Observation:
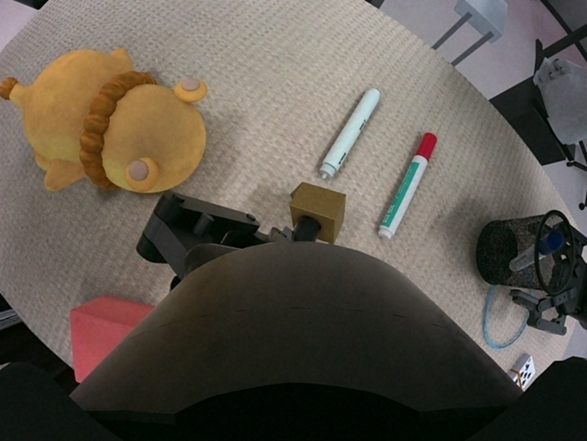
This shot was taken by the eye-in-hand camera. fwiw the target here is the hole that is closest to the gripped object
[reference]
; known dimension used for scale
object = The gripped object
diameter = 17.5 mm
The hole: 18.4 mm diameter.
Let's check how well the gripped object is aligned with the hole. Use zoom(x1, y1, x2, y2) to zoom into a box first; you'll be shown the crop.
zoom(260, 200, 360, 300)
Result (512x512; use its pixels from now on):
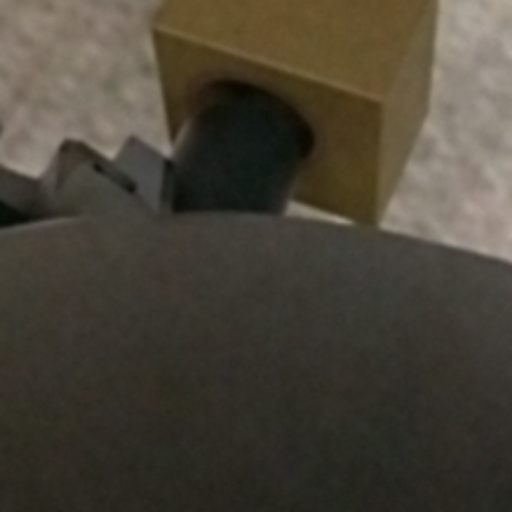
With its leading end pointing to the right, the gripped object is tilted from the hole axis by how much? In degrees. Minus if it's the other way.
-3
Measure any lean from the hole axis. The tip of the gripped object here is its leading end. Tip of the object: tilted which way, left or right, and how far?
3° to the left
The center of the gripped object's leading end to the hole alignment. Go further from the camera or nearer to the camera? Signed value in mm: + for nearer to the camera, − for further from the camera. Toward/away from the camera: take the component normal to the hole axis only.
+0.3
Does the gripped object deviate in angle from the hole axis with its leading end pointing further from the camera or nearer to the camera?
Further
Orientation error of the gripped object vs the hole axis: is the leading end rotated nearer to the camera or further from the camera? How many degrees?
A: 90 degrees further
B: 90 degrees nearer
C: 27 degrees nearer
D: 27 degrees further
D
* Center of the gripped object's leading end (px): (240, 150)
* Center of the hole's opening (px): (254, 121)
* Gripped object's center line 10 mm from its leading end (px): (224, 189)
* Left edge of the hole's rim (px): (196, 91)
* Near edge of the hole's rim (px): (270, 91)
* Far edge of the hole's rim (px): (240, 149)
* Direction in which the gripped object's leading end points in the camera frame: [0.26, -0.50, 0.83]
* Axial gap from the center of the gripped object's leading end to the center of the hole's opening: 5.0 mm
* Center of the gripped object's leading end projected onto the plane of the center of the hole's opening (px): (255, 122)
